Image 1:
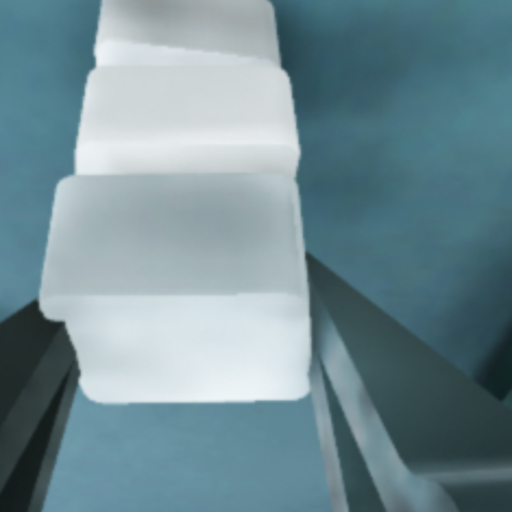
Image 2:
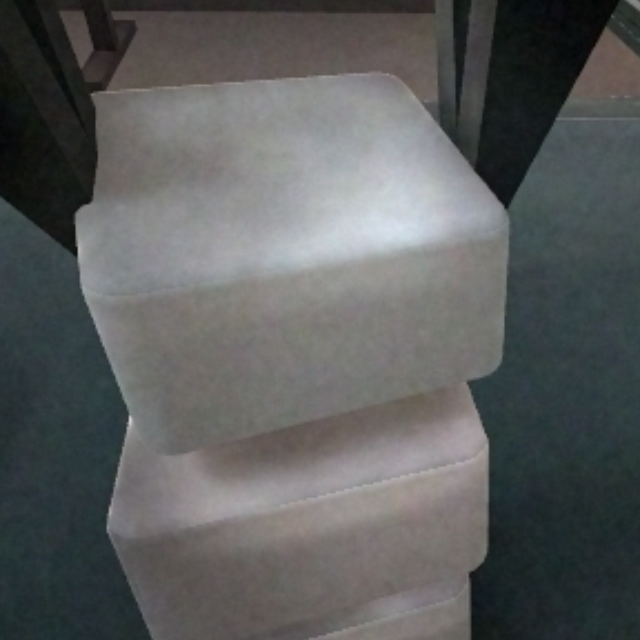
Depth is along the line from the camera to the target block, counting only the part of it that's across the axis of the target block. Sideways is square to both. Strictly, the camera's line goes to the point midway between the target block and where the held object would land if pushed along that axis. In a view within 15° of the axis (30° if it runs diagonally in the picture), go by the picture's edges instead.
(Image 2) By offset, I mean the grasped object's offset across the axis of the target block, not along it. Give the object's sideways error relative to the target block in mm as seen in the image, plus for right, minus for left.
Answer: +1.6 mm
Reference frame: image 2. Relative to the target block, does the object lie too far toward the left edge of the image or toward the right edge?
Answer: It lies too far toward the right edge.
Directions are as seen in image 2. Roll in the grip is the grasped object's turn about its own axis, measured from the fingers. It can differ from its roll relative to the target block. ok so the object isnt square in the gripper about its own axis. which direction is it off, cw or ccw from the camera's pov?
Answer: ccw
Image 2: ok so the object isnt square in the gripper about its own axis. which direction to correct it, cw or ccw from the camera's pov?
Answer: cw
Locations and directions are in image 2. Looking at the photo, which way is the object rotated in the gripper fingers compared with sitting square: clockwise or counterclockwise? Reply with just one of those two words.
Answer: counterclockwise
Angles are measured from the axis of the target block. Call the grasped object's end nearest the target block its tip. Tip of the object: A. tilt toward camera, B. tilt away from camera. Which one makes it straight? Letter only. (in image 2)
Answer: A
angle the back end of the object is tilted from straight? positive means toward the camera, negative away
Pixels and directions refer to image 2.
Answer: +6°
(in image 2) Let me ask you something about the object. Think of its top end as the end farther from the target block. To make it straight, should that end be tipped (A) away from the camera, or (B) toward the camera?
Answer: A
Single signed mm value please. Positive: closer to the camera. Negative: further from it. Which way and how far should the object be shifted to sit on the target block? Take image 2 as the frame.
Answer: 5.4
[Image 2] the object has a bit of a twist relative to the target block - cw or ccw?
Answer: ccw
